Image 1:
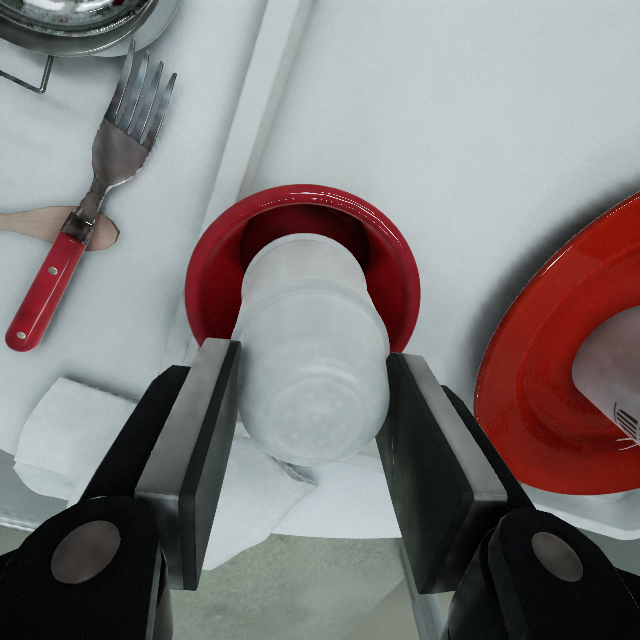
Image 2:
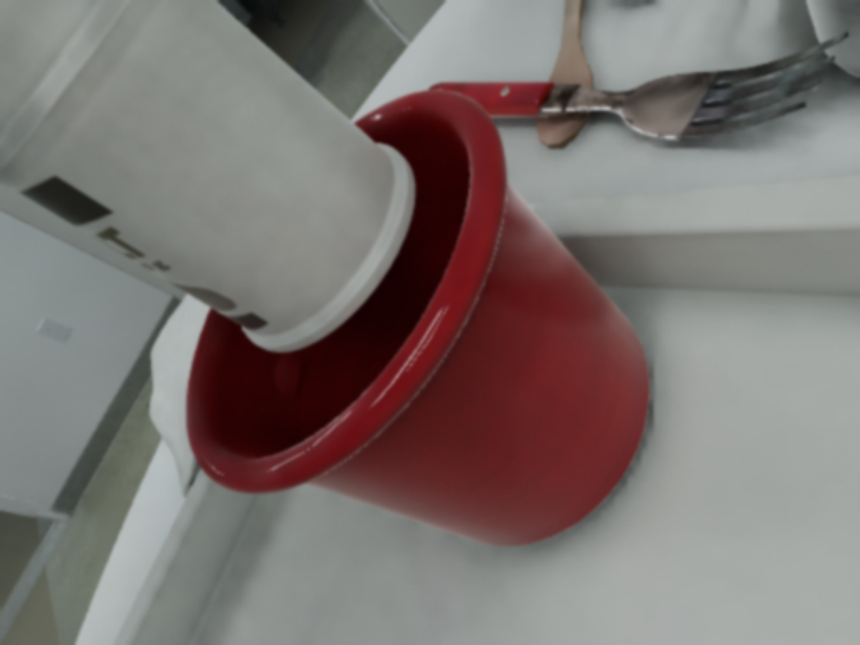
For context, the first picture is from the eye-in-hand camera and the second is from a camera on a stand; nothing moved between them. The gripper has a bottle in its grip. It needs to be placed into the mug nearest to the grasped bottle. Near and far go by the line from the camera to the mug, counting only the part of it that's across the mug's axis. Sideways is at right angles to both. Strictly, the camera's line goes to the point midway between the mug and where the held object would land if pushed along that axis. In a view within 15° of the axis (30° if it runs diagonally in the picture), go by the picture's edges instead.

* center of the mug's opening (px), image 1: (303, 310)
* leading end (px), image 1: (304, 295)
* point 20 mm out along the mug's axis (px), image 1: (304, 335)
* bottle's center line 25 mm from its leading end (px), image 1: (307, 321)
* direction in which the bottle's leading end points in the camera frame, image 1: [-0.07, -0.39, 0.92]
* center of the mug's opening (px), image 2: (314, 265)
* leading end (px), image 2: (325, 246)
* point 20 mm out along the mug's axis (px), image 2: (229, 210)
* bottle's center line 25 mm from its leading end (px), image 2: (215, 165)
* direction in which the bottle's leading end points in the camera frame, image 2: [0.61, 0.45, 0.66]
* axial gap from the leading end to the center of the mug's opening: 3.0 mm
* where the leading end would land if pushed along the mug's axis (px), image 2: (337, 254)
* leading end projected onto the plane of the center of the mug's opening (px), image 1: (304, 292)
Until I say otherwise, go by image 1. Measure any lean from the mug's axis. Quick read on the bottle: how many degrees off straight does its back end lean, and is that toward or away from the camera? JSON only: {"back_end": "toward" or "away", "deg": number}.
{"back_end": "toward", "deg": 3.8}
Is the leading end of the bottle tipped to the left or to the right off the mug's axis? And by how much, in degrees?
left, 0.9 deg
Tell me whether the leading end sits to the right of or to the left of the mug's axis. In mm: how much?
right, 0.7 mm
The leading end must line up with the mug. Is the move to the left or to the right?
left
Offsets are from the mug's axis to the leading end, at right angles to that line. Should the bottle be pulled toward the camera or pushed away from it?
pushed
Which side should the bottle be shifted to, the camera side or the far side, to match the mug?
The far side, 7.4 mm.
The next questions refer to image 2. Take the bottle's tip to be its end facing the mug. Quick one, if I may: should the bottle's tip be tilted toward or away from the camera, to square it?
Toward
